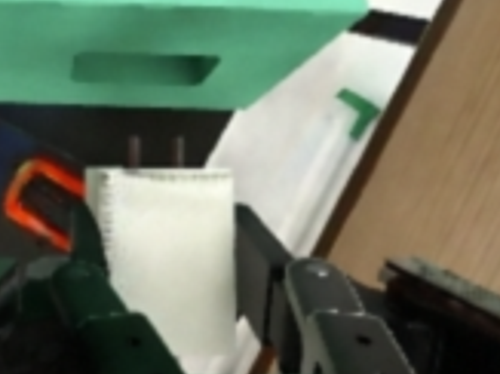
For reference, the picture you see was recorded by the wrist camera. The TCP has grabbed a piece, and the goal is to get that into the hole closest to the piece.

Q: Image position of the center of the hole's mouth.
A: (141, 70)
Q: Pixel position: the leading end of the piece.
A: (155, 137)
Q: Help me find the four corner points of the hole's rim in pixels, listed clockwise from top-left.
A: (74, 50), (225, 56), (199, 86), (69, 82)
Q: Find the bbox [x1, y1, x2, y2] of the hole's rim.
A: [69, 50, 225, 86]
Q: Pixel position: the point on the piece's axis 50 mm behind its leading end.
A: (158, 320)
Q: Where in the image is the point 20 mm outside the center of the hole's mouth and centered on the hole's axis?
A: (143, 135)
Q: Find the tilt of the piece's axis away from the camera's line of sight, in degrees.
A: 87 degrees
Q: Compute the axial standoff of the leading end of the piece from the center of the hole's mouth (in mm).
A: 21.1 mm
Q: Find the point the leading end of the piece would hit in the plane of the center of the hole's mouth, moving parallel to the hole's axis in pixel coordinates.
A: (153, 67)
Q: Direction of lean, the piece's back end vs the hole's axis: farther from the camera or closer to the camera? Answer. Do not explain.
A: farther
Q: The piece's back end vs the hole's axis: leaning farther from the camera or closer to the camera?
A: farther
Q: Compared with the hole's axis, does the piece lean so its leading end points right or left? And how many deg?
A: right, 1 degree
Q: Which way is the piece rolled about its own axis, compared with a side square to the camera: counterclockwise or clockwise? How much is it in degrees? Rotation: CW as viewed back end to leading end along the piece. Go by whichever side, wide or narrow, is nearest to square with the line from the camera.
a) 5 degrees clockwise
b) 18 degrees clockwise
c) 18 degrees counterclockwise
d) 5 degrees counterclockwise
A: b
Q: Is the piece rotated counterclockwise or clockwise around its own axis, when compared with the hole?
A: clockwise
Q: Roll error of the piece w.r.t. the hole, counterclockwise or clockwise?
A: clockwise
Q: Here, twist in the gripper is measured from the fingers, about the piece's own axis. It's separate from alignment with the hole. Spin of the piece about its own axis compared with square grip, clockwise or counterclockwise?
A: clockwise
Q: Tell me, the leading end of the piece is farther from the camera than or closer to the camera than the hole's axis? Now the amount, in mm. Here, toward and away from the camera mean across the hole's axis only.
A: Unclear from this view: probably between 4.0 mm closer and 8.0 mm farther. I'd look again from closer, or from another side.
